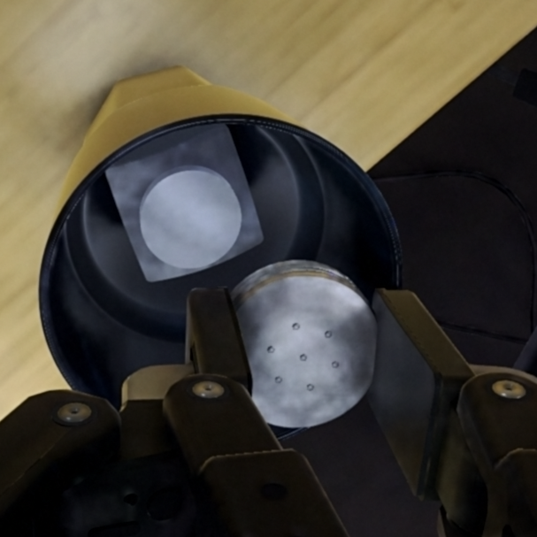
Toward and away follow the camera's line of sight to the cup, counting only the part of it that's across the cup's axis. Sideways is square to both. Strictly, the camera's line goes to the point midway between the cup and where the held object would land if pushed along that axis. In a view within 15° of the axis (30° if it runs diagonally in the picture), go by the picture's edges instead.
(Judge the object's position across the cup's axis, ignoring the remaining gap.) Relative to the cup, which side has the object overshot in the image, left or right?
Right
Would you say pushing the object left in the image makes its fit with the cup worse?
No
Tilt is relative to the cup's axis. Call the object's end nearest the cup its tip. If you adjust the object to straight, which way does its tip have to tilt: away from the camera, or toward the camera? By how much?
Toward the camera, 6 degrees
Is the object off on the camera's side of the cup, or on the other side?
the other side
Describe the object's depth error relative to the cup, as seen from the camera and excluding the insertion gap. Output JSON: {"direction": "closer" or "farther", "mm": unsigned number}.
{"direction": "farther", "mm": 4.4}
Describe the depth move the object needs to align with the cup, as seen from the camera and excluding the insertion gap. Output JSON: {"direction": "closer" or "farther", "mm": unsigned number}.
{"direction": "closer", "mm": 4.4}
